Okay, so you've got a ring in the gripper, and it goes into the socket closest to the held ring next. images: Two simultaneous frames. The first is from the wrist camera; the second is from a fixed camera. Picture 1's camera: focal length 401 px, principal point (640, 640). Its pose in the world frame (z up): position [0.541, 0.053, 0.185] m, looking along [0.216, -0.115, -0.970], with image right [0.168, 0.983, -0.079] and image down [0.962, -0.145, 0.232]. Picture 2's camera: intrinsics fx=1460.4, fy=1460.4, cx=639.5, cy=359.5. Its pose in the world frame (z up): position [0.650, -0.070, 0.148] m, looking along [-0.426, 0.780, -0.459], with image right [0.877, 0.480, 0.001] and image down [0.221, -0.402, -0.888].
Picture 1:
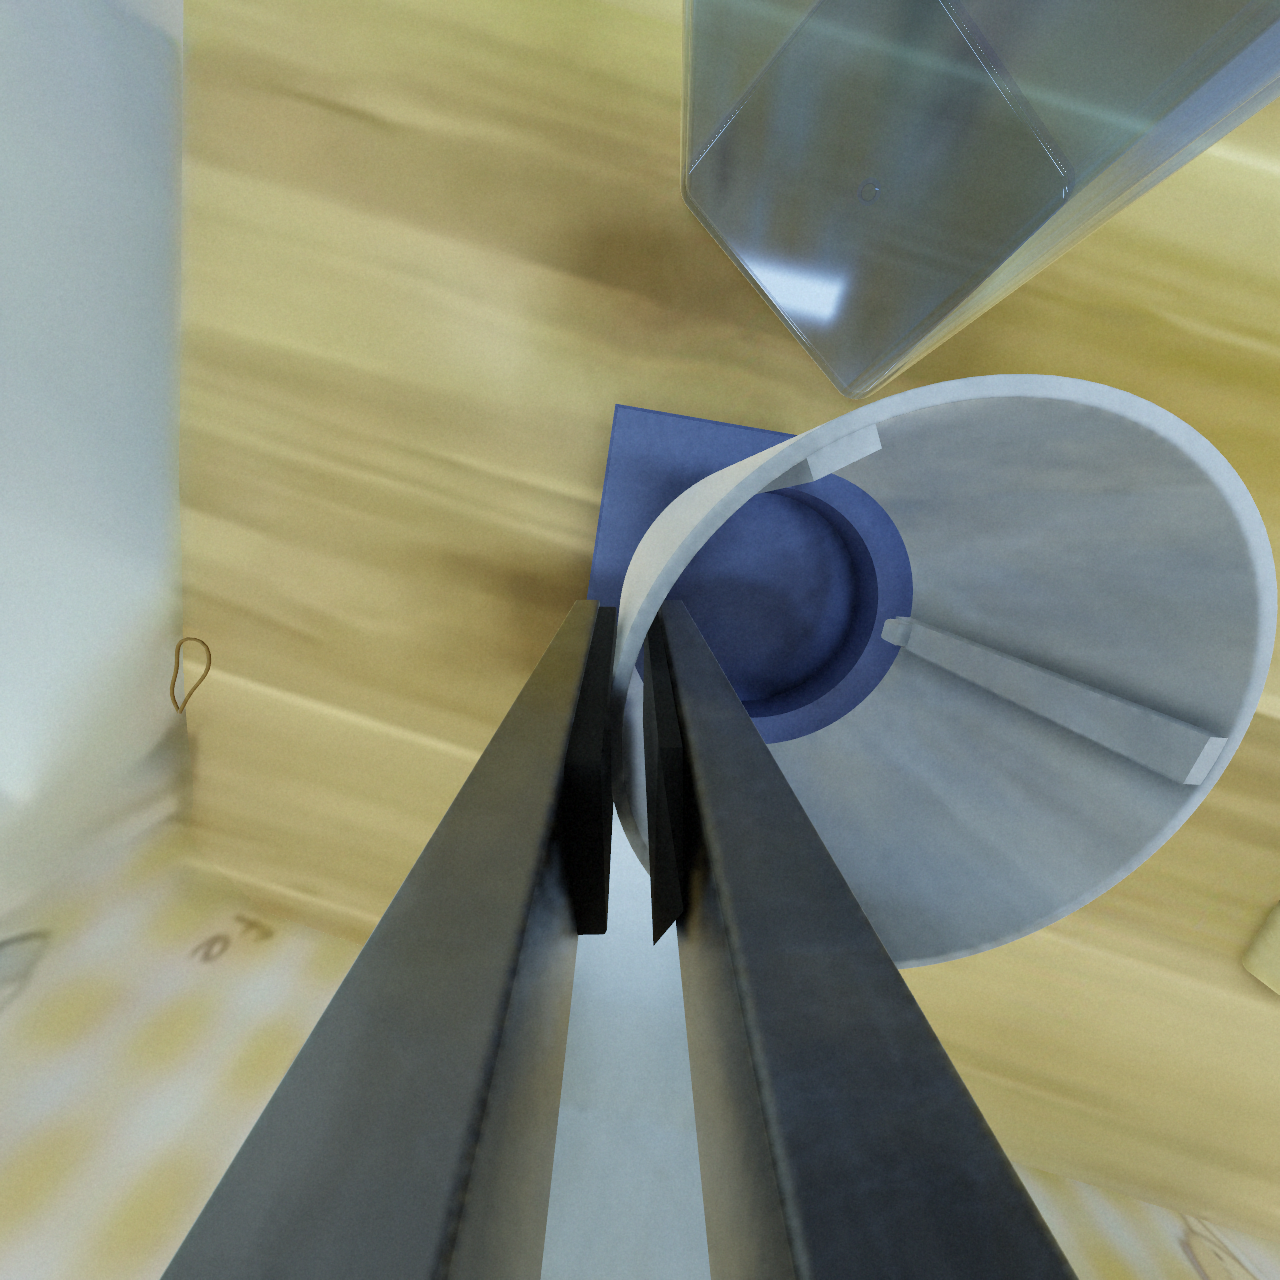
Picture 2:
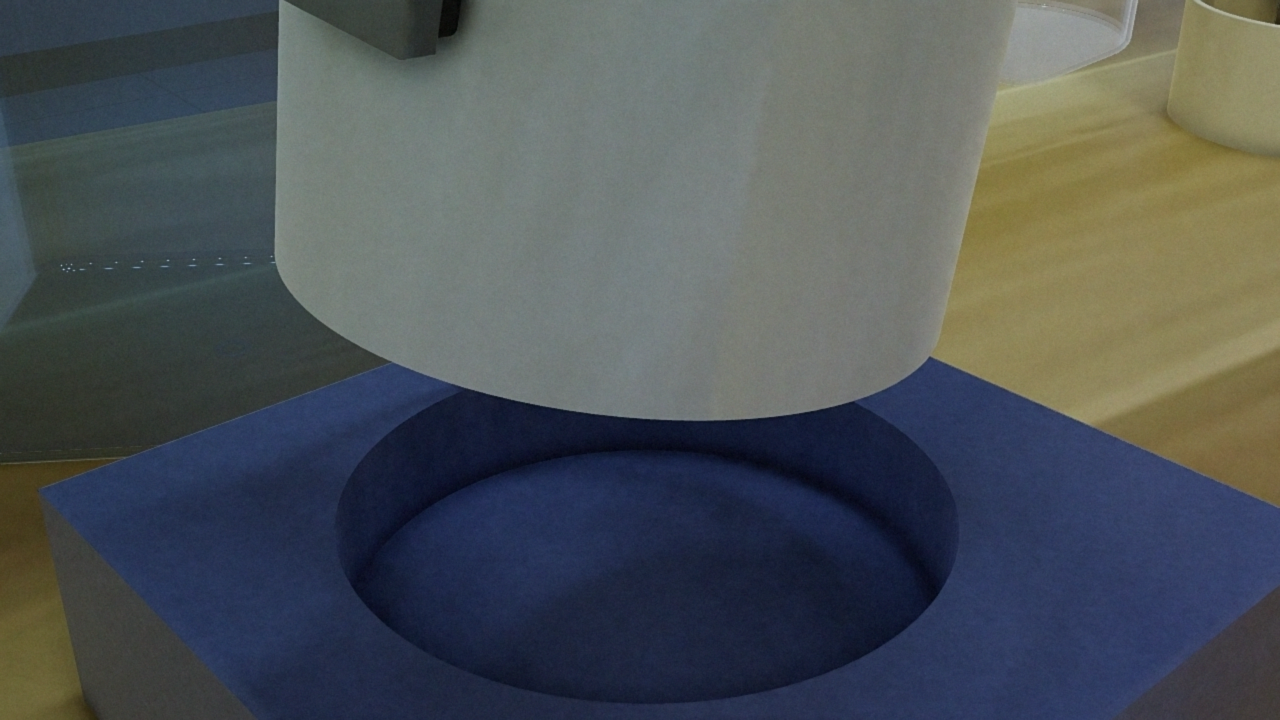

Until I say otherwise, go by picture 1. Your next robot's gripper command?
Swing the ring's tail end 6° left and 4° up in the image, pivoting on its leading end. Shift the ring 0.36 cm right and 0.27 cm down in the image. Then push it straight in.
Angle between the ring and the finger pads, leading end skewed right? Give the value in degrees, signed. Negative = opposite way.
0
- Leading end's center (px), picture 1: (769, 620)
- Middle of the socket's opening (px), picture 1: (755, 609)
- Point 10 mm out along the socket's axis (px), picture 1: (761, 614)
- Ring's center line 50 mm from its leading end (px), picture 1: (874, 702)
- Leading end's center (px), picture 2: (613, 262)
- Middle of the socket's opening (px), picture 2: (646, 498)
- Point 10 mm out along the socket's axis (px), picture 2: (647, 435)
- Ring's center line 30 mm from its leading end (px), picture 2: (642, 25)
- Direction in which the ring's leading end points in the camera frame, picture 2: [-0.12, 0.90, 0.43]
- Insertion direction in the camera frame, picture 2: [0.00, 0.89, 0.46]
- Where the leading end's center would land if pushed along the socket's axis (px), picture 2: (615, 503)
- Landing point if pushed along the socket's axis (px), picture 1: (746, 601)
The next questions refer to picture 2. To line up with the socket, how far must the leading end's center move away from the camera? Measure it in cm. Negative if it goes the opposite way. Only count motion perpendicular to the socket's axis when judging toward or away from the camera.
0.11
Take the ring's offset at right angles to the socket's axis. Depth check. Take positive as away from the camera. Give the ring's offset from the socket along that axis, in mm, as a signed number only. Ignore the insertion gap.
-1.1
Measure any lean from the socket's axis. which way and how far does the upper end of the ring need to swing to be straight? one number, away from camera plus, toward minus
-2°
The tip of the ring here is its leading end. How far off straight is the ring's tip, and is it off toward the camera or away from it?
2°, toward the camera
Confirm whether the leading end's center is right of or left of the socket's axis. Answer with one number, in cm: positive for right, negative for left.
-0.44
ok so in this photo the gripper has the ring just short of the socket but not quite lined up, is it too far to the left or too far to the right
too far to the left
